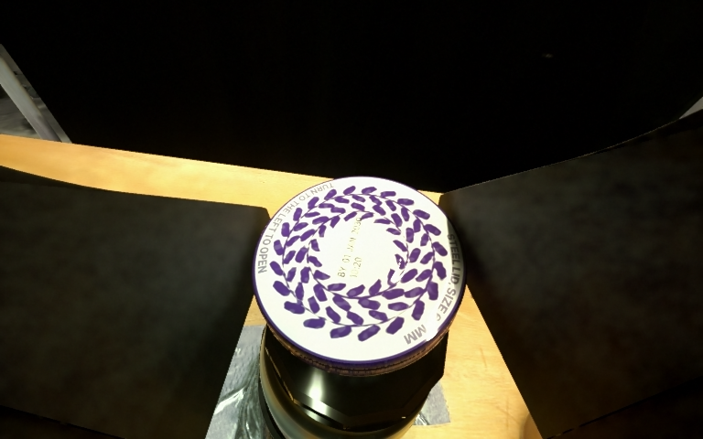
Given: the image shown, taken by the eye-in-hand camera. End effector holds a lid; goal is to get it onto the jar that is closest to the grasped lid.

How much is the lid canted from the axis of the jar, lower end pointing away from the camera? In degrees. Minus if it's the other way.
8
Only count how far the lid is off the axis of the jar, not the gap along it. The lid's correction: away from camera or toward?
Toward the camera.
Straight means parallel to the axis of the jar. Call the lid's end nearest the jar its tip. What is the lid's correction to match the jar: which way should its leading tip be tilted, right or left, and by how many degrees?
Left, 9 degrees
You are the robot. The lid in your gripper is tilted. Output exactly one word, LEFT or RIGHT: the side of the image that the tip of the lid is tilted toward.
RIGHT
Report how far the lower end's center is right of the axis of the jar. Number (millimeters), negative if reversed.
-5.5
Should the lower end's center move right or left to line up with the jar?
right
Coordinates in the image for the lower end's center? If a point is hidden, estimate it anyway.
(358, 261)
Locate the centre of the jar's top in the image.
(359, 310)
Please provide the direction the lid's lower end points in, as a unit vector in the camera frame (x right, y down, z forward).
[0.06, 0.61, 0.79]
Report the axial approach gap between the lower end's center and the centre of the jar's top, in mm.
9.4 mm
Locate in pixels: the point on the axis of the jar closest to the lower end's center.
(364, 297)
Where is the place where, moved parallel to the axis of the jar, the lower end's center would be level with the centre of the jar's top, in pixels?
(354, 276)
